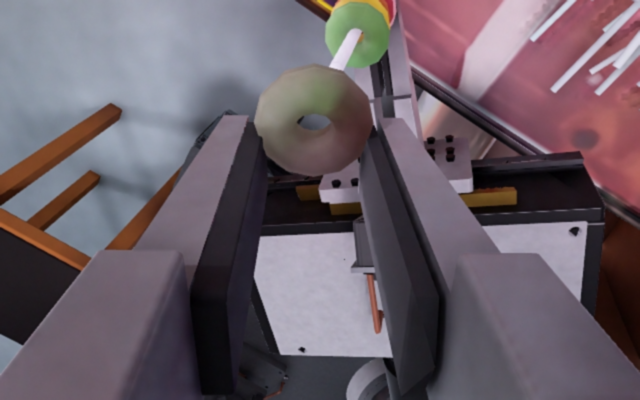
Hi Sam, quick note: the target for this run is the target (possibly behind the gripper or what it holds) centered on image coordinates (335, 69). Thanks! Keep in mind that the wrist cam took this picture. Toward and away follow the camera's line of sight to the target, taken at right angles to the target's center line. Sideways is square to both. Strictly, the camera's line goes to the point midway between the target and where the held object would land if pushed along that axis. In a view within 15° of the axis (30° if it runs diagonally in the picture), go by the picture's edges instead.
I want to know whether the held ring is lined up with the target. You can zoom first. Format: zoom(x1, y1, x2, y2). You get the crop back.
zoom(180, 0, 400, 220)
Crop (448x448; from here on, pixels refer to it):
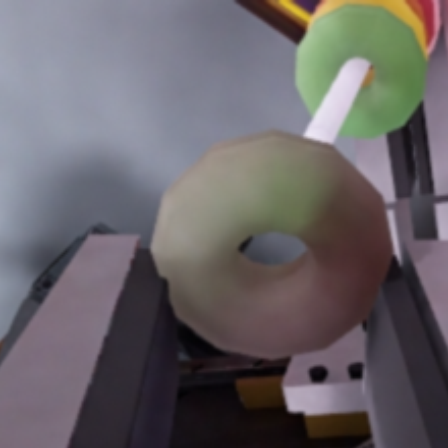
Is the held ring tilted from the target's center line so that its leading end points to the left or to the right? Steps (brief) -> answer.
Leading end at [272, 223]
10 mm back along its center line: [273, 296]
If it were straight, that would be at [241, 276]
The difference has a component of 37.7 px to the right
At about 14.11 px/mm, that's 37.7 / 14.11 = 2.7 mm
Its tail end leans asin(2.7 / 10) = 16° that way, so its leading end points to the left
Answer: Left
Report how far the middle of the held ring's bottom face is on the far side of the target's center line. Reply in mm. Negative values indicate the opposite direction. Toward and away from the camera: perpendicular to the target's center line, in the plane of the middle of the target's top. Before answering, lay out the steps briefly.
Leading end at [272, 223], target at [316, 141]
Gap along the axis ≈ 34.0 mm
Pushed straight on, it lands at [341, 102]
Its miss has a component of 47.1 px nearer to the camera
Scale that way ≈ 8.98 px/mm
Offset = 47.1 / 8.98 = 5.2 mm
Answer: -5.2
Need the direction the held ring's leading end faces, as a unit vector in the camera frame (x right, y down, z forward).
[-0.02, -0.67, 0.75]
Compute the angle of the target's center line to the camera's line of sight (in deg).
21 deg
